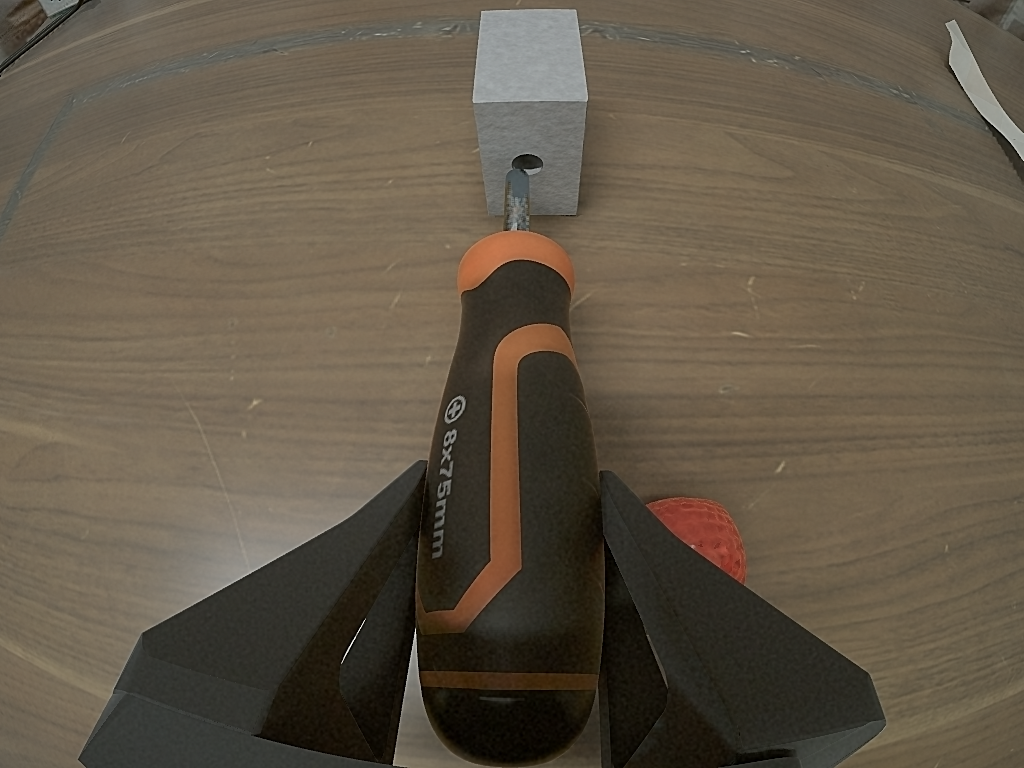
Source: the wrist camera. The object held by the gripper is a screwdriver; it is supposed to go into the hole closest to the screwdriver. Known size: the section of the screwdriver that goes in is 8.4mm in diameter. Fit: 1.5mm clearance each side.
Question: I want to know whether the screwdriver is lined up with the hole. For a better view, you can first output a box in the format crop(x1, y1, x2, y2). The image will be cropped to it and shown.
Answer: crop(450, 110, 590, 250)
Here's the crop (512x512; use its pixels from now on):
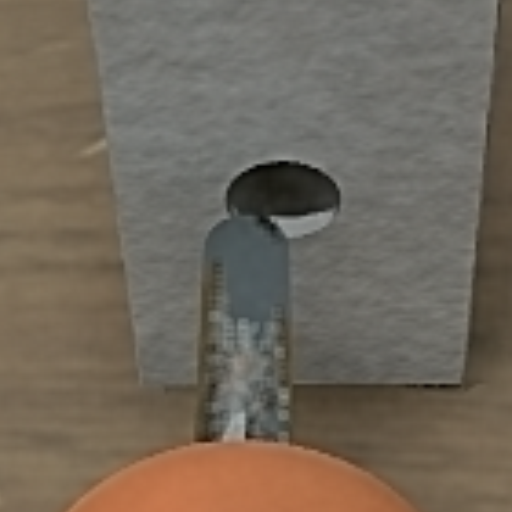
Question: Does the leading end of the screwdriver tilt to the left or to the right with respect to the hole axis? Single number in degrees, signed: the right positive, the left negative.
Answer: 0
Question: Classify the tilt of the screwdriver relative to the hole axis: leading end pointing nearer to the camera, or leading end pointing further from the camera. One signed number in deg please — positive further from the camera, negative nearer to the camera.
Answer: 16
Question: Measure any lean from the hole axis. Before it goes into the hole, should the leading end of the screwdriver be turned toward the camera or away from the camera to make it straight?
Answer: toward
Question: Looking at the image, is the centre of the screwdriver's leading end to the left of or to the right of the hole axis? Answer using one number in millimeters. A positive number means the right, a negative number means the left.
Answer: -3.5
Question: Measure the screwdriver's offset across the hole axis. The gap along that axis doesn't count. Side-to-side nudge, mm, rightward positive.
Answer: 3.5 mm
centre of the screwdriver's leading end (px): (246, 249)
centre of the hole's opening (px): (283, 199)
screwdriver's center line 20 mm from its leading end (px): (245, 370)
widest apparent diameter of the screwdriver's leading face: 87 px
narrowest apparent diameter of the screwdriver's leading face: 71 px
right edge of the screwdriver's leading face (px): (290, 249)
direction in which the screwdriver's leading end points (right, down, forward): [0.01, -0.82, 0.57]
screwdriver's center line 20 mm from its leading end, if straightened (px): (245, 414)
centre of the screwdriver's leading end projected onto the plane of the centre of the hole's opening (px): (247, 201)
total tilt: 16 degrees
